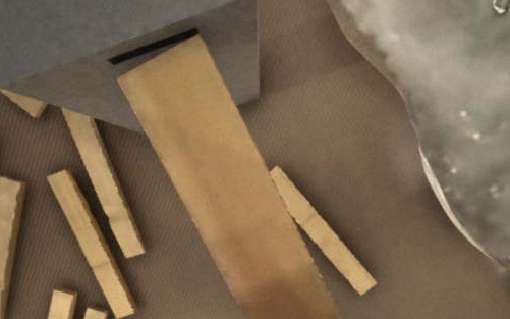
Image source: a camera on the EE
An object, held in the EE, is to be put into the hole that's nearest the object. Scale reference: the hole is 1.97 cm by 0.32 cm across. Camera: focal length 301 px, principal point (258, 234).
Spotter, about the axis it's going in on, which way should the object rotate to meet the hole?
Counterclockwise

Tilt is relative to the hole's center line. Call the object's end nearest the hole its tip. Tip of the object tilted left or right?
Left

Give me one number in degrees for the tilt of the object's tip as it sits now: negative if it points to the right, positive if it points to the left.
+9°

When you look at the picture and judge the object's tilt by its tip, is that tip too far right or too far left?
The tip is too far left.

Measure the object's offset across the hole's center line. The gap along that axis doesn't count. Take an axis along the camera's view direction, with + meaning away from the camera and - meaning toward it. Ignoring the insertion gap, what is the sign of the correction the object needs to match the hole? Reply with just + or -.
+

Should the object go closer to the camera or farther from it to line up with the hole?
Farther

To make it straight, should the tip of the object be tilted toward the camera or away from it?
The tip should be tilted 6° toward the camera.

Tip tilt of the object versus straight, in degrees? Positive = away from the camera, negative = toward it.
+6°
